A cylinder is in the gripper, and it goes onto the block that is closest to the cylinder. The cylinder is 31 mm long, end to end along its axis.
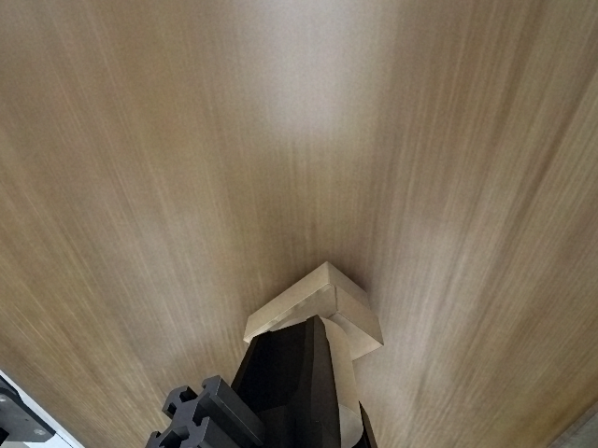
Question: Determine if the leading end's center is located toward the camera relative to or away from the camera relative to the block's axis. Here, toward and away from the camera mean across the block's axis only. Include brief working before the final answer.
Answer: Leading end at [311, 343], block at [310, 358]
Gap along the axis ≈ 7.4 mm
Pushed straight on, it lands at [311, 327]
Its miss has a component of 31.0 px toward the camera
Scale that way ≈ 1.42 px/mm
Offset = 31.0 / 1.42 = 21.8 mm
Answer: toward

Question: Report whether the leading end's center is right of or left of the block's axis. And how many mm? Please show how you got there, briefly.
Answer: Leading end at [311, 343], block at [310, 358]
Gap along the axis ≈ 7.4 mm
Pushed straight on, it lands at [311, 327]
Its miss has a component of 1.0 px right
Scale that way ≈ 2.35 px/mm
Offset = 1.0 / 2.35 = 0.4 mm
Answer: right, 0.4 mm

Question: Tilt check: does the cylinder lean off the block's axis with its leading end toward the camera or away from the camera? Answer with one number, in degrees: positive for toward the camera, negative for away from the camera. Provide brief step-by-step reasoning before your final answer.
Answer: Leading end at [311, 343]
10 mm back along its center line: [311, 366]
If it were straight, that would be at [311, 368]
The difference has a component of 1.9 px toward the camera
At about 1.57 px/mm, that's 1.9 / 1.57 = 1.2 mm
Its rear end leans asin(1.2 / 10) = 7° that way, so its leading end points away from the camera
Answer: -7

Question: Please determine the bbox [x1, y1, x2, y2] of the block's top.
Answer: [242, 311, 385, 393]

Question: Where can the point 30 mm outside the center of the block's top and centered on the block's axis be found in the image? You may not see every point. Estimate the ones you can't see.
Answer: [309, 435]

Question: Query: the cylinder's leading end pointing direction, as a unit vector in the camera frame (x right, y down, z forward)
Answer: [0.02, -0.45, 0.89]
